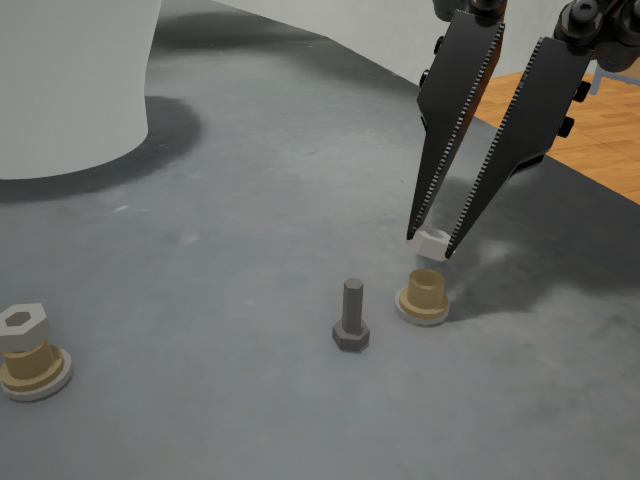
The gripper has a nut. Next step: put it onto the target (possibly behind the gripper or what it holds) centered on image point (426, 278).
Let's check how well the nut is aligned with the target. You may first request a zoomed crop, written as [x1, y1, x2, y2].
[390, 220, 490, 320]
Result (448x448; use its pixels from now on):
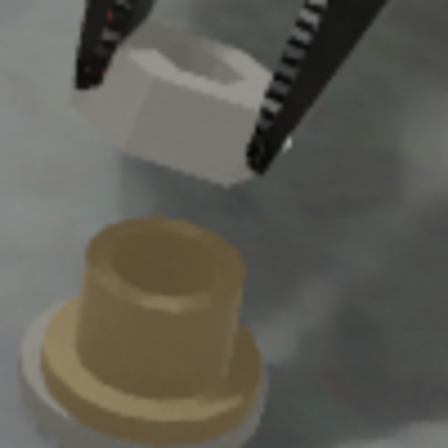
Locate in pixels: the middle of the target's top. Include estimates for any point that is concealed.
(164, 262)
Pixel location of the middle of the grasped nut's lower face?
(169, 136)
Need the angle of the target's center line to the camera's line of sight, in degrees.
54 degrees
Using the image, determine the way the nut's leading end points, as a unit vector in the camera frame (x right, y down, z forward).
[-0.29, 0.89, 0.35]
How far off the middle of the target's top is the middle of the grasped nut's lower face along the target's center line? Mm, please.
8.5 mm
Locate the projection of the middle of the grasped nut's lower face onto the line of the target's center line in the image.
(181, 150)
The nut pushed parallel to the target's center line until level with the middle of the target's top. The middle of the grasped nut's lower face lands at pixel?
(153, 247)
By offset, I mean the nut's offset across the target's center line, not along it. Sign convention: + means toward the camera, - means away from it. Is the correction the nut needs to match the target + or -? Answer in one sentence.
The correction is +.
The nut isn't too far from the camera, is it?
Yes, it is.
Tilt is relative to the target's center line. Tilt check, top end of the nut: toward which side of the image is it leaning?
Right
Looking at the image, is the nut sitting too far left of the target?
Yes
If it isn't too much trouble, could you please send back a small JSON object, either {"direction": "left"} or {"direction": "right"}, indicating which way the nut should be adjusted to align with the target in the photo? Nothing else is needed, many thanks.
{"direction": "right"}
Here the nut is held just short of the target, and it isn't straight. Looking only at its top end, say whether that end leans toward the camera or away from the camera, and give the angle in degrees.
Away from the camera, 14°
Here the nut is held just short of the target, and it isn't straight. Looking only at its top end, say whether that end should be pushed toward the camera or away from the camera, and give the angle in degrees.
Toward the camera, 14°
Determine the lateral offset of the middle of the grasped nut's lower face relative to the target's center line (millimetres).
1.6 mm
